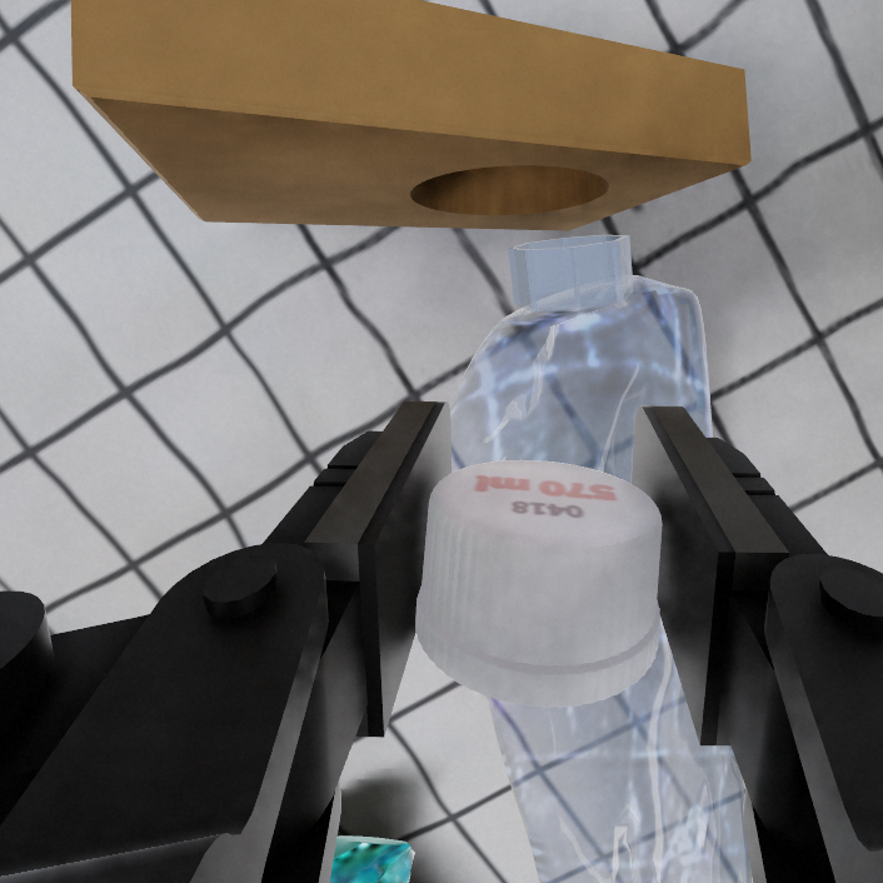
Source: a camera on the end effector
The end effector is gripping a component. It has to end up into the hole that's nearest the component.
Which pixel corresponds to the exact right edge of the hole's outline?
(607, 190)
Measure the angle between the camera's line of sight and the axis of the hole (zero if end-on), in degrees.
76
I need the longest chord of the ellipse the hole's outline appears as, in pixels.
198
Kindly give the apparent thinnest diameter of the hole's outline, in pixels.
49
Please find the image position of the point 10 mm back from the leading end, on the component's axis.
(540, 566)
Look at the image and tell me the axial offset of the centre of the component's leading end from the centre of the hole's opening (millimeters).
43.9
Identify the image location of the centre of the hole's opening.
(510, 195)
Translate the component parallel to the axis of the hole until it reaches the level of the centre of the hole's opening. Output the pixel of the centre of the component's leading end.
(528, 172)
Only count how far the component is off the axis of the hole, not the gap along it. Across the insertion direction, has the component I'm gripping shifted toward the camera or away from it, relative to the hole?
It has shifted toward the camera.
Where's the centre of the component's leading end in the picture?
(545, 491)
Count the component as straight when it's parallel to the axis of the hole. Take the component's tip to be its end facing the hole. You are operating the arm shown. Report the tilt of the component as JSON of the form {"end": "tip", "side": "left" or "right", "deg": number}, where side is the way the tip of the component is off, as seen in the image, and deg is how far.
{"end": "tip", "side": "right", "deg": 8}
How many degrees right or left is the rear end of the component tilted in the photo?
8° left.
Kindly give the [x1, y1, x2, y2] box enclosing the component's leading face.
[430, 457, 662, 545]
